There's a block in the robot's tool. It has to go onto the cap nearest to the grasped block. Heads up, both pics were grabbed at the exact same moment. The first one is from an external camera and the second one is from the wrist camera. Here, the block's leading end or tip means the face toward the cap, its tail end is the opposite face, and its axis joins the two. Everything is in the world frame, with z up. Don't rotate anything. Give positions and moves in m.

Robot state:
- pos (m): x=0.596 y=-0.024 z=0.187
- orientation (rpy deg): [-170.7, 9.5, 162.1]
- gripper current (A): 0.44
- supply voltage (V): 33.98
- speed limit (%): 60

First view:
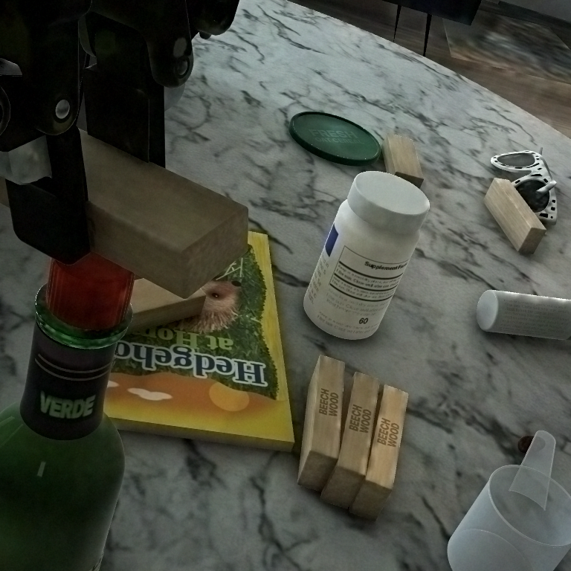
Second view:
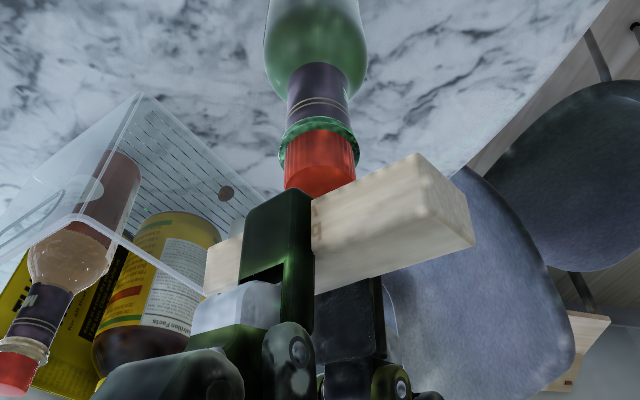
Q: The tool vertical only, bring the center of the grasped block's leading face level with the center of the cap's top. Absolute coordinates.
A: x=0.596 y=-0.024 z=0.175
